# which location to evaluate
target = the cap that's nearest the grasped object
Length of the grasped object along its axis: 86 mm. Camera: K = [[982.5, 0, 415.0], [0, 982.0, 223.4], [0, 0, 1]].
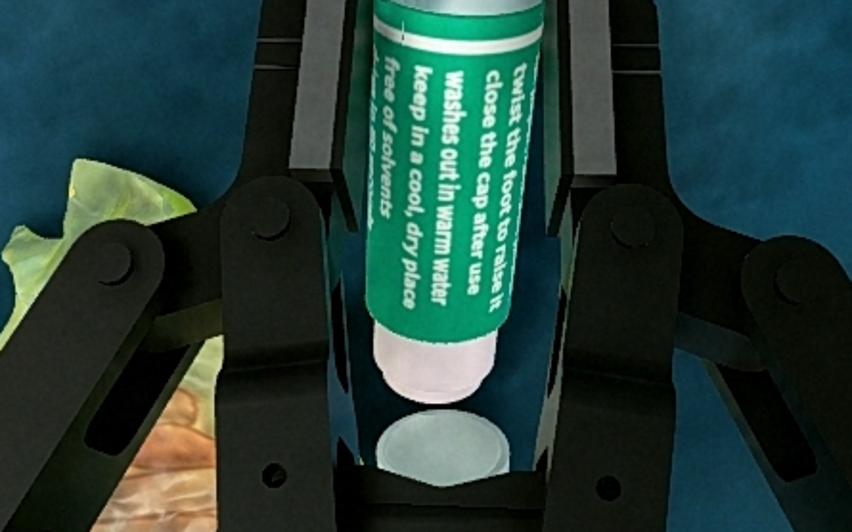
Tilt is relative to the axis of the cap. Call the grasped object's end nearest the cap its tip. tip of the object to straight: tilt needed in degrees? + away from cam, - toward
-6°
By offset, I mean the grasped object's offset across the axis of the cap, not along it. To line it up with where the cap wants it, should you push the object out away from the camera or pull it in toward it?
Push out
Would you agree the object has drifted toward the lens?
Yes
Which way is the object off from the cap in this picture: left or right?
left
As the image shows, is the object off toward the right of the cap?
No
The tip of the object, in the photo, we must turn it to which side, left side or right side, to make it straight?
right
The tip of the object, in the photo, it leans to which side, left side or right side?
left
